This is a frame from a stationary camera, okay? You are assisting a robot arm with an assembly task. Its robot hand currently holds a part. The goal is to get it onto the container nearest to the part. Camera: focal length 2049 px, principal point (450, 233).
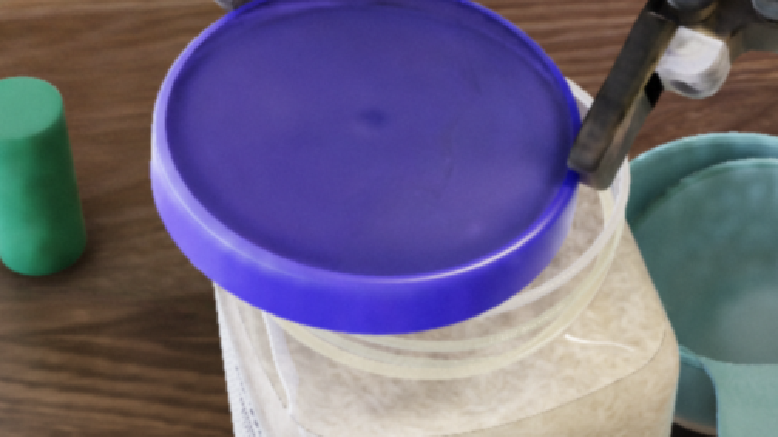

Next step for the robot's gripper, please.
Tilt the part's tail end 5° to the left and 2° away from the viewer, pivoting on its leading end. Shift the part 16 mm to the right and 9 mm away from the viewer. Then guide it straight on.
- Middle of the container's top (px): (436, 170)
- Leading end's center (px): (366, 169)
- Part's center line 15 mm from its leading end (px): (369, 122)
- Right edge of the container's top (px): (630, 164)
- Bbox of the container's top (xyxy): [241, 43, 628, 315]
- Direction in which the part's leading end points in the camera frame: [-0.08, 0.65, 0.75]
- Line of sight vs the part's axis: 43°
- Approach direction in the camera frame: [0.00, 0.69, 0.73]
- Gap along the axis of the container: 10 mm
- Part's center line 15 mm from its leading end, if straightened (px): (363, 120)
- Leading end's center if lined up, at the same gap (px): (435, 138)
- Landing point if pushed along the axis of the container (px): (367, 200)
